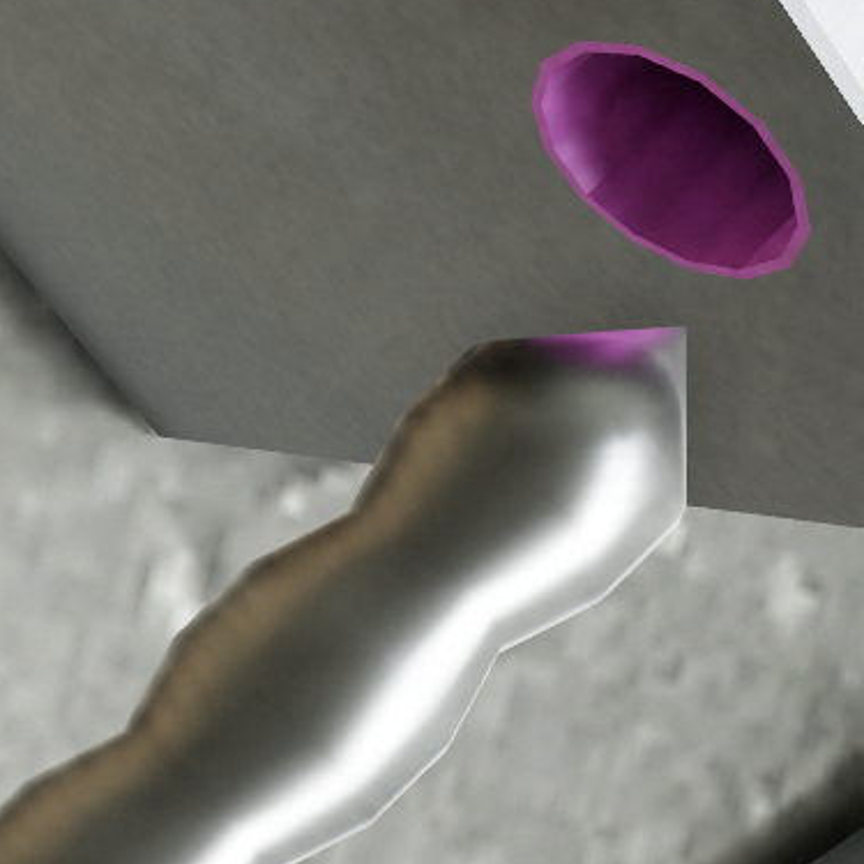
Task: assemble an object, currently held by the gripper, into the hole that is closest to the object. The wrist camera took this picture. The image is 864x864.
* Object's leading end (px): (686, 325)
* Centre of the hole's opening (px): (664, 162)
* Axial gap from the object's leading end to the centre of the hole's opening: 7.9 mm
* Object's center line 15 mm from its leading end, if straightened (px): (417, 601)

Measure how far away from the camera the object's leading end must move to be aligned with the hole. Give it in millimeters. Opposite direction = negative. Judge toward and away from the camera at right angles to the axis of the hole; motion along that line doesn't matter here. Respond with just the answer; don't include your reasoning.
5.5

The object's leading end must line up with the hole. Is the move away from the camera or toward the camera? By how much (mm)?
5.5 mm away

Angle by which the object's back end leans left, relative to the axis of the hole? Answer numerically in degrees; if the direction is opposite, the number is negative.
1

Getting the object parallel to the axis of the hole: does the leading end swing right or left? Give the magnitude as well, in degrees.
1 degree left

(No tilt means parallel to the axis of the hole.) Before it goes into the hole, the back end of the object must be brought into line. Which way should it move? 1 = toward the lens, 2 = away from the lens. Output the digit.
1

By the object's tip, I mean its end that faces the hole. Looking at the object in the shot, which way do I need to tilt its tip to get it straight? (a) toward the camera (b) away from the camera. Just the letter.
b
